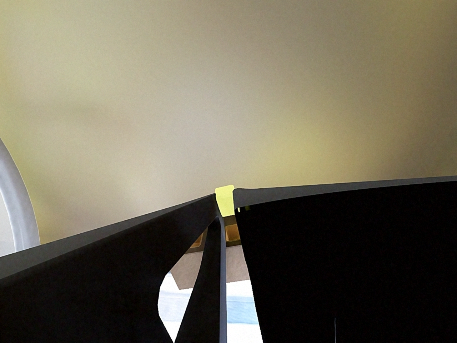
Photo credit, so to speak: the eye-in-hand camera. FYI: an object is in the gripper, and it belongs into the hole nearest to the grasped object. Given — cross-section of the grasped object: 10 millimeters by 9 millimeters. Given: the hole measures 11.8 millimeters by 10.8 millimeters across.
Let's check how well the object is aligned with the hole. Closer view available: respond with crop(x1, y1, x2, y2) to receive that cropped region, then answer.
crop(180, 160, 280, 260)
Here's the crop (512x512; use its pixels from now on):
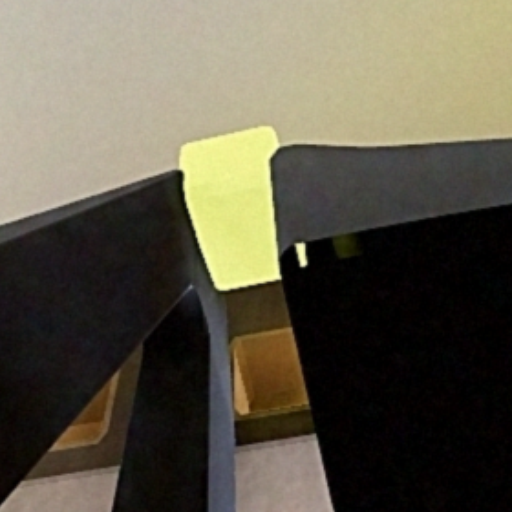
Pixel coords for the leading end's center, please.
(260, 256)
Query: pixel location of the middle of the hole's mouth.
(287, 367)
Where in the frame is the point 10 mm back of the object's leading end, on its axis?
(235, 186)
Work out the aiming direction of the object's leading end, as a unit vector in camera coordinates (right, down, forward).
[0.26, 0.83, 0.50]
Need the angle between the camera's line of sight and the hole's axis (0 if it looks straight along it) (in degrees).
47°
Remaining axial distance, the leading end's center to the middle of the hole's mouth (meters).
0.0114 m
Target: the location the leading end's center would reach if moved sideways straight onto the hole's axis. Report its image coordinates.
(267, 280)
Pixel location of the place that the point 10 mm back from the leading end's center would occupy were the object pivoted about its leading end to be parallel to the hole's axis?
(241, 176)
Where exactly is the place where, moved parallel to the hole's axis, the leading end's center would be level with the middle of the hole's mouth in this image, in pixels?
(279, 340)
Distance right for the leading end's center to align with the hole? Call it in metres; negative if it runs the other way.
0.0002
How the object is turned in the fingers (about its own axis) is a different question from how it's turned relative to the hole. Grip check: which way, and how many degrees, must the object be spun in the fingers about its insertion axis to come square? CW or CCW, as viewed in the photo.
CCW 2°
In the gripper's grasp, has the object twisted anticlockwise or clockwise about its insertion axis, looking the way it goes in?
Clockwise
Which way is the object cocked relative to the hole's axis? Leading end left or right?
right
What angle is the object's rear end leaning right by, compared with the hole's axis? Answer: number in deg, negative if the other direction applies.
-5
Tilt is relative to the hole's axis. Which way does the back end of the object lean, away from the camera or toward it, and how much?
Toward the camera, 9 degrees.
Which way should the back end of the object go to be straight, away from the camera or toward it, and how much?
Away from the camera, 9 degrees.
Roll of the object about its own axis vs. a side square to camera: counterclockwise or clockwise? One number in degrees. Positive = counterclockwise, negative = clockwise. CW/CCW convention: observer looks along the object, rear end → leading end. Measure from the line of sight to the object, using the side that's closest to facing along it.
-13
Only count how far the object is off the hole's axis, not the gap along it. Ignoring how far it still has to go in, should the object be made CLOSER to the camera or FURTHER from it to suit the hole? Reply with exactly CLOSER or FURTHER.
CLOSER
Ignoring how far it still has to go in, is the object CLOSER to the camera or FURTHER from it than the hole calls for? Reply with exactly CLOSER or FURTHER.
FURTHER
